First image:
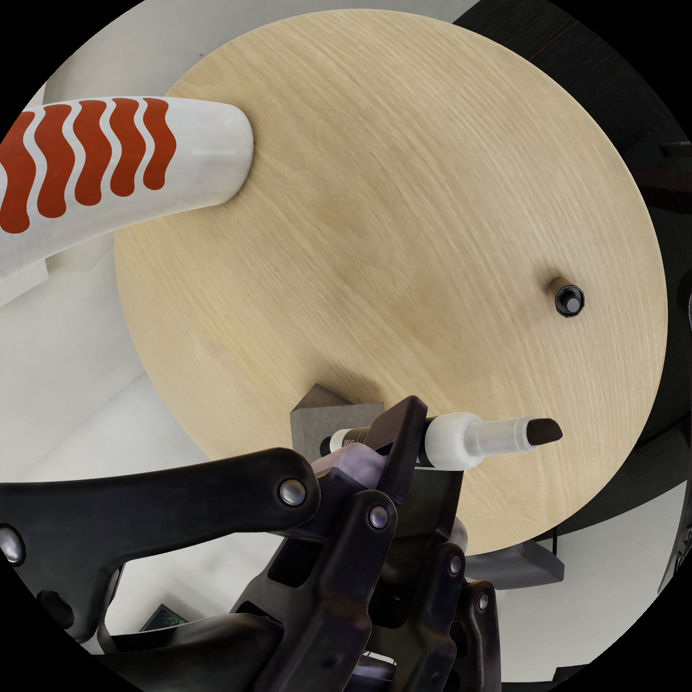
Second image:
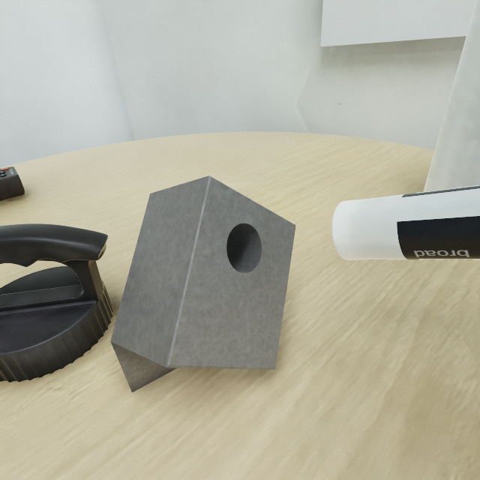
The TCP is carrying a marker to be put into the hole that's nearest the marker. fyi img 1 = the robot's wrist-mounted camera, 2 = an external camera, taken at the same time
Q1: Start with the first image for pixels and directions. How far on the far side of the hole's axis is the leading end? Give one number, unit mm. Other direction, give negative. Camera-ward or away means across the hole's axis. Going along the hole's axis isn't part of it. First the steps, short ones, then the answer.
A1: The first image: leading end at x=345, y=445, hole at x=333, y=449
The second image: leading end at x=345, y=230, hole at x=245, y=248
Let g be the gap along the axis, d the offset away from the first image's camera, and s the offset downward in the first image
s ≈ -2.8 mm
In the first image it looks 6.3 mm out along the axis: 0.32 g + 0.95 d + 0.02 s = 6.3
In the second image it looks 31.3 mm out along the axis: 0.72 g - 0.32 d - 0.62 s = 31.3
Solving: g = 38.3 mm, d = -6.2 mm
So: -6.2

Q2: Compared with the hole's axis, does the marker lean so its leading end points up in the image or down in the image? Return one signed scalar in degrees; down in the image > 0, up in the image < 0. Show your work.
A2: Leading end at x=345, y=445
50 mm back along its center line: x=392, y=445
If it were straight, that would be at x=392, y=445
The difference has a component of 0.2 px up in the image
At about 2.53 px/mm, that's 0.2 / 2.53 = 0.1 mm
Its back end leans asin(0.1 / 50) = 0° that way
So: 0
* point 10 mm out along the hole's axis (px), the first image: x=338, y=449
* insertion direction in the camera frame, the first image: [-0.36, 0.32, 0.87]
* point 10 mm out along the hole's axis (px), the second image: x=264, y=247
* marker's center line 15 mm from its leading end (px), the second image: x=397, y=227
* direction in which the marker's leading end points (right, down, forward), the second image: [-0.70, 0.04, 0.71]
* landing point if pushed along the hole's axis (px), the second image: x=254, y=236
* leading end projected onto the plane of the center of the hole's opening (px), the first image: x=324, y=444
